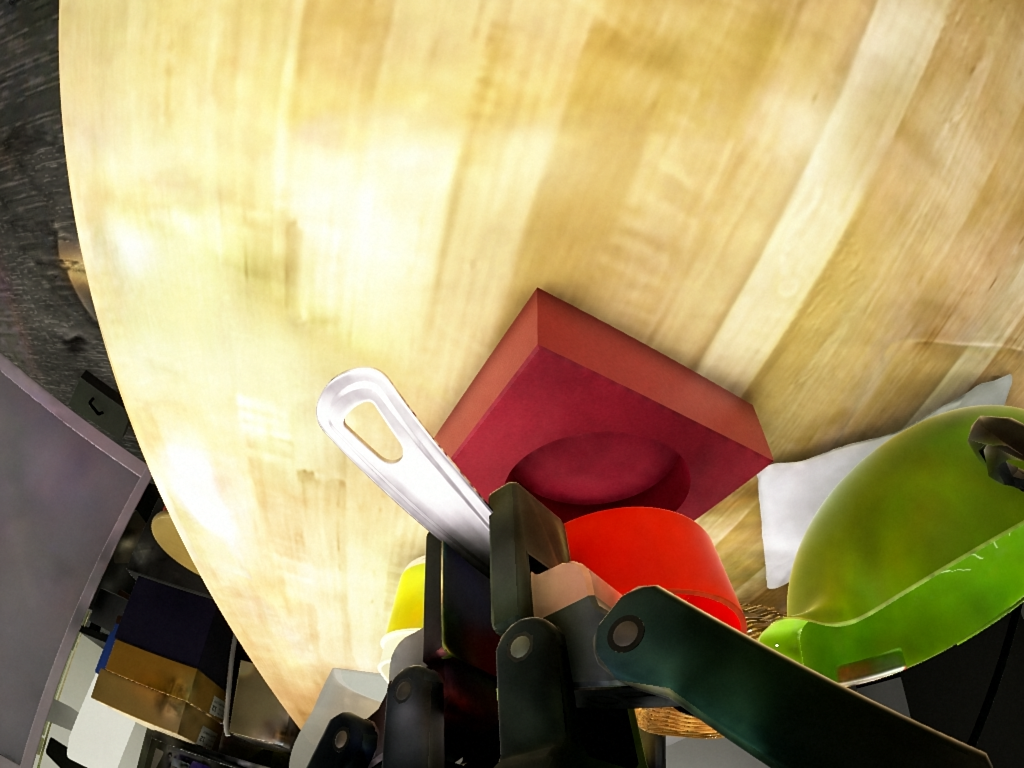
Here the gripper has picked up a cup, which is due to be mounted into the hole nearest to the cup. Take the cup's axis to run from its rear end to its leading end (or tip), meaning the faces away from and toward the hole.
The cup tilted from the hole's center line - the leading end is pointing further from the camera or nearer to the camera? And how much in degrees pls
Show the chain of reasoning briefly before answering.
Leading end at [615, 576]
10 mm back along its center line: [619, 599]
If it were straight, that would be at [617, 602]
The difference has a component of 2.2 px nearer to the camera
At about 1.16 px/mm, that's 2.2 / 1.16 = 1.9 mm
Its rear end leans asin(1.9 / 10) = 11° that way, so its leading end points further from the camera
Answer: Further, 11°

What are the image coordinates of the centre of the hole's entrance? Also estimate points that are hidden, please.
[597, 495]

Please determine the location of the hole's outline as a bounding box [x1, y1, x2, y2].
[503, 431, 690, 542]

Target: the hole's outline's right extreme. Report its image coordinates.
[690, 484]

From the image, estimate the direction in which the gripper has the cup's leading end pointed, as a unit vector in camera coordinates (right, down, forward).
[0.00, -0.51, 0.86]

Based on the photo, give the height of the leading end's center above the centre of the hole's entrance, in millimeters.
36.3 mm

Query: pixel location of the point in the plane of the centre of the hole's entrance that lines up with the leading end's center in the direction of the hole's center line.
[607, 492]

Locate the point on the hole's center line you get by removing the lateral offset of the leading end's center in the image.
[604, 578]

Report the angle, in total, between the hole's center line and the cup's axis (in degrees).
12°
